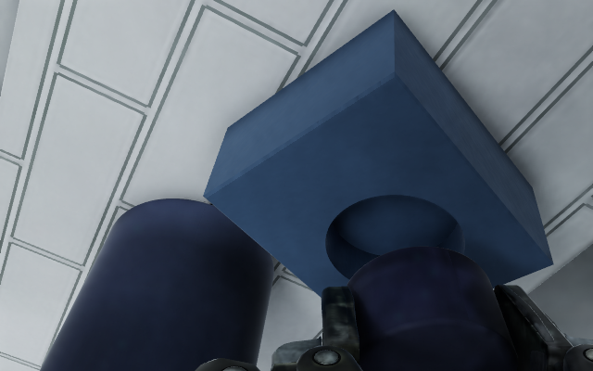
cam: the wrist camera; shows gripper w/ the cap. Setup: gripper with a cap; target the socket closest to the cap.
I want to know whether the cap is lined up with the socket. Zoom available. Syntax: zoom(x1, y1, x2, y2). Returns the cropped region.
zoom(250, 60, 550, 360)
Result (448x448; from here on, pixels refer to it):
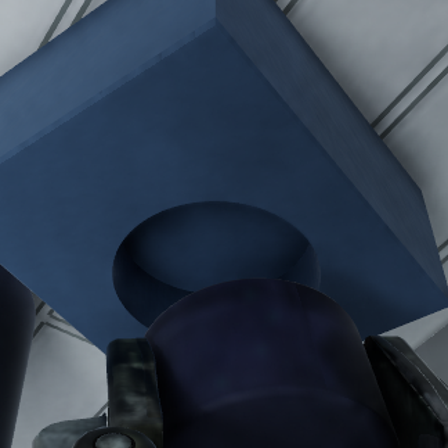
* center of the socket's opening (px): (214, 279)
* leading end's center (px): (246, 361)
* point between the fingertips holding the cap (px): (251, 381)
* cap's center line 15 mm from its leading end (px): (259, 422)
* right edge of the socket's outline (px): (320, 278)
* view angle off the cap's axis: 46 degrees
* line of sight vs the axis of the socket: 46 degrees
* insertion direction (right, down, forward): [0.12, -0.64, 0.76]
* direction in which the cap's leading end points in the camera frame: [0.01, -0.56, 0.83]
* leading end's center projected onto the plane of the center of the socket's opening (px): (243, 276)

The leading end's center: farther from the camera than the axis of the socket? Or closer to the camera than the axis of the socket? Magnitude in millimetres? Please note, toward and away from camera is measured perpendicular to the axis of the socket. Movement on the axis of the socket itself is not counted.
0.9 mm closer

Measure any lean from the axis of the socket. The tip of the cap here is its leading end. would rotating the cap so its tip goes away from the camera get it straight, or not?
no

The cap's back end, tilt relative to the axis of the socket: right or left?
right

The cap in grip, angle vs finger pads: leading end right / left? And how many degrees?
0 degrees

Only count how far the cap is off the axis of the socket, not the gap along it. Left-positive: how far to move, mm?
6.0 mm

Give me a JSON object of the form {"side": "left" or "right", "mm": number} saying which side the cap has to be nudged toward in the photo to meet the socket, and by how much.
{"side": "left", "mm": 6.0}
